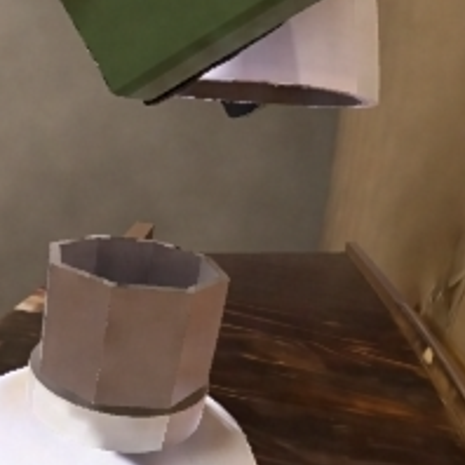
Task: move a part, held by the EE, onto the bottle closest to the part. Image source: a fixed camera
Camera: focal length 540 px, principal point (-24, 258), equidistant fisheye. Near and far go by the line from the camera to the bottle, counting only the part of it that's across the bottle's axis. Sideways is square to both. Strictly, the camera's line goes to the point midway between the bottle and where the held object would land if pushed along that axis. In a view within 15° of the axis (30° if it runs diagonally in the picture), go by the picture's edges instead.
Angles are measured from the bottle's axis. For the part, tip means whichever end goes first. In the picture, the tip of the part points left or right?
right
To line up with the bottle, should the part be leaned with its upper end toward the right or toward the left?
Its upper end should be leaned toward the right.
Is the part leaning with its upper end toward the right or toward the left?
Its upper end is leaning toward the left.
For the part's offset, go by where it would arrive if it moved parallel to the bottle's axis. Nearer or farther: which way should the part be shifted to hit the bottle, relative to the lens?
Farther
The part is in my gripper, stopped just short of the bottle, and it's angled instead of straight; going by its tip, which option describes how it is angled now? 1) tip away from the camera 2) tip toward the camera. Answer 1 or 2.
2
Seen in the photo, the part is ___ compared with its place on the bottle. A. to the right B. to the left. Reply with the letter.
A
